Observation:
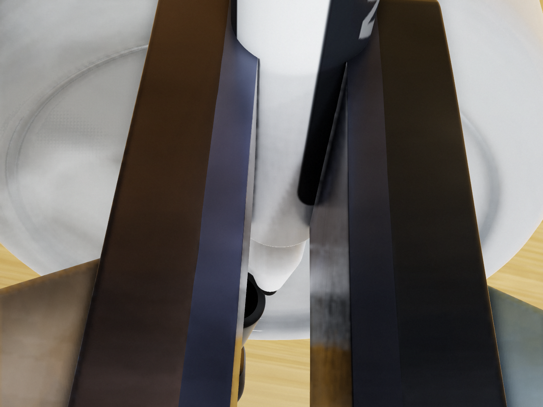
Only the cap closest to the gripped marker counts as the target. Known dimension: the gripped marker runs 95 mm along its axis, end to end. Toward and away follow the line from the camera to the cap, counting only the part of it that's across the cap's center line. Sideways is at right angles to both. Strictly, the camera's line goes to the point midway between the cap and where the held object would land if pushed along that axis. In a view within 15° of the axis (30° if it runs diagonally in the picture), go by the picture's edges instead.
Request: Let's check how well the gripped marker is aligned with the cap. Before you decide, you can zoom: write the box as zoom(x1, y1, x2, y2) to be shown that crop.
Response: zoom(190, 150, 420, 380)
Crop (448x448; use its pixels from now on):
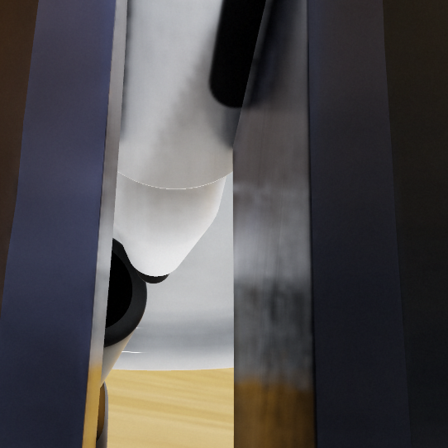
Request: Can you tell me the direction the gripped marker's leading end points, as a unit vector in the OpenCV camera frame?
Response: [-0.06, 0.54, 0.84]
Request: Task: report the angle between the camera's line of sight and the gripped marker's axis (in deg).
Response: 25
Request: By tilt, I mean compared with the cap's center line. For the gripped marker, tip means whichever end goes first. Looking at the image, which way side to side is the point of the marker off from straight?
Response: Right
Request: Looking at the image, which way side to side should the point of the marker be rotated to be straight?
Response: Left
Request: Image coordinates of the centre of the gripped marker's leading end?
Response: (152, 277)
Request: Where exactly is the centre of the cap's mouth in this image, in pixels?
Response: (83, 284)
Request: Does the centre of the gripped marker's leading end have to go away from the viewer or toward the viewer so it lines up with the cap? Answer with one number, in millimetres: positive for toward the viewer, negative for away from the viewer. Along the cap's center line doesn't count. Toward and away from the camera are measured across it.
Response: 0
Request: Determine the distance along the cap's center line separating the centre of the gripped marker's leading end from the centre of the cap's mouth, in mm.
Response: 6
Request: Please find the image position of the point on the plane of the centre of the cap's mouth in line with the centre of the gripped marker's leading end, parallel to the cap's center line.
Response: (130, 314)
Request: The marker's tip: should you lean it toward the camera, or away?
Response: toward
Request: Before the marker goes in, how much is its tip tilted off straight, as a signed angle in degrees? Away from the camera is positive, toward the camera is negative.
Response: +8°
